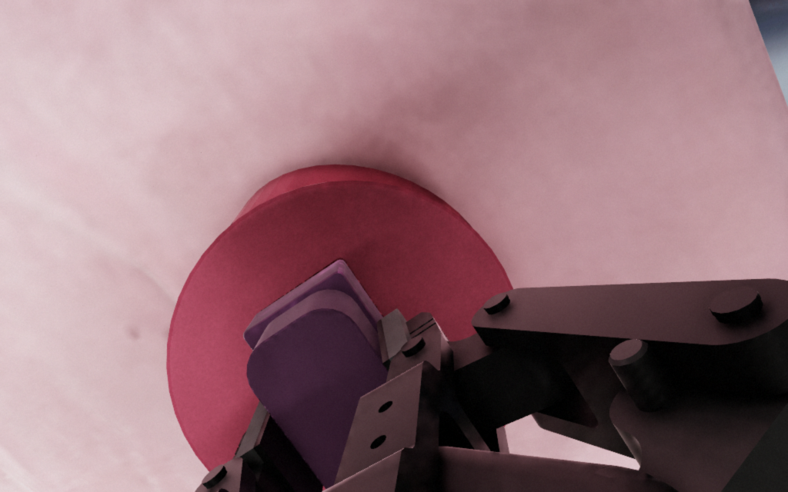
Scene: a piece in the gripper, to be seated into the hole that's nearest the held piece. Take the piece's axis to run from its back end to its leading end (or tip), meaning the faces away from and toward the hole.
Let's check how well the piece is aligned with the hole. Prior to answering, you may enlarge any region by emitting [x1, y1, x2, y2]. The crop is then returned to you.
[160, 32, 620, 492]
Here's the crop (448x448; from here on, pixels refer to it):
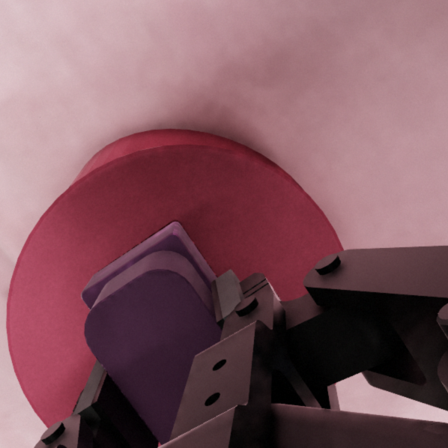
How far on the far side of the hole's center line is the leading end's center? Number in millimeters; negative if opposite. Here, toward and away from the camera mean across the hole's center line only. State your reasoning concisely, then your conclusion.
Leading end at (191, 330), hole at (188, 319)
Gap along the axis ≈ 29.7 mm
Pushed straight in, it lands at (185, 303)
Its miss has a component of 16.0 px towards the camera
Scale that way ≈ 2.68 px/mm
Offset = 16.0 / 2.68 = 6.0 mm
So: -6.0
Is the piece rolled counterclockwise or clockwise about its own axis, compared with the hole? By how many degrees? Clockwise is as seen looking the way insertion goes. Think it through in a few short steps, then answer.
Across its leading end, its midline runs from (149, 358) to (234, 302)
Matched to the hole, that would run from (149, 358) to (234, 302)
So it's rolled about 0°
So: 0°
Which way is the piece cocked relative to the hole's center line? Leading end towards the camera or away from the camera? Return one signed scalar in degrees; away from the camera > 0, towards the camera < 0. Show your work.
If it were straight, the piece would be seen about 19° from end-on
It's seen about 20° from end-on
Its back end leans 20 - 19 = 1° away from the camera, so its leading end points towards the camera
So: -1
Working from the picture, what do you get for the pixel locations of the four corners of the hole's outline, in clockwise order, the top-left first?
(93, 274), (176, 217), (276, 362), (199, 417)
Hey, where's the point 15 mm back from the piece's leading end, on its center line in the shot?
(191, 349)
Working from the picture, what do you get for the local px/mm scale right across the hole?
2.8
